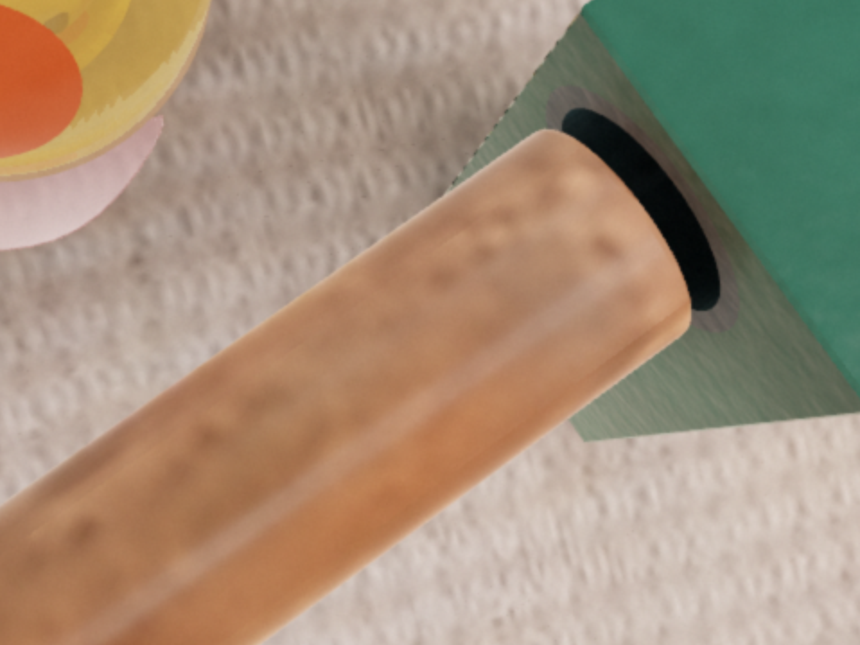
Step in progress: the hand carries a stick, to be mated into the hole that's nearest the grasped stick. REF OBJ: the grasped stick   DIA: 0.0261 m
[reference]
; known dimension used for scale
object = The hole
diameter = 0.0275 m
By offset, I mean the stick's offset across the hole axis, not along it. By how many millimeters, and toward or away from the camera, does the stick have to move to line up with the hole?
10.8 mm away from the camera.
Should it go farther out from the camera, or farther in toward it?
Farther out from the camera, 10.8 mm.
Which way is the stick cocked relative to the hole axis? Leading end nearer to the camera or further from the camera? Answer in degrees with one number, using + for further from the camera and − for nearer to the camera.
-1
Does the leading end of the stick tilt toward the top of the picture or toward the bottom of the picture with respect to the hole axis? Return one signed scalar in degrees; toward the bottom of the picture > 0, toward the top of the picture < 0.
0
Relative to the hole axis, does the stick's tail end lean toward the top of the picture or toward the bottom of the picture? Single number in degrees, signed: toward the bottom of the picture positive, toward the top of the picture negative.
0
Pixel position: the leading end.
[612, 229]
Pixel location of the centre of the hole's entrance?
[637, 211]
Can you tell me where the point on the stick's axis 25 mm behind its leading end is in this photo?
[421, 366]
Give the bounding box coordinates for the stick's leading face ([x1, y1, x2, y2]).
[535, 125, 695, 331]
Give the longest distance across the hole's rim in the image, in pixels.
243
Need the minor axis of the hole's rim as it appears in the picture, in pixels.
84
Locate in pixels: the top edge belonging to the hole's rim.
[566, 113]
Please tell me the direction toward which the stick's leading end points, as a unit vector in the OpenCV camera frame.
[0.81, -0.57, 0.13]
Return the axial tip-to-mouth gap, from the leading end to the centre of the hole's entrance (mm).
7.3
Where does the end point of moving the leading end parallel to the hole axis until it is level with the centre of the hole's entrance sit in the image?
[666, 191]
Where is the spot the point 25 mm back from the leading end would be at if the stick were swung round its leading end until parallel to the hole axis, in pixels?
[421, 364]
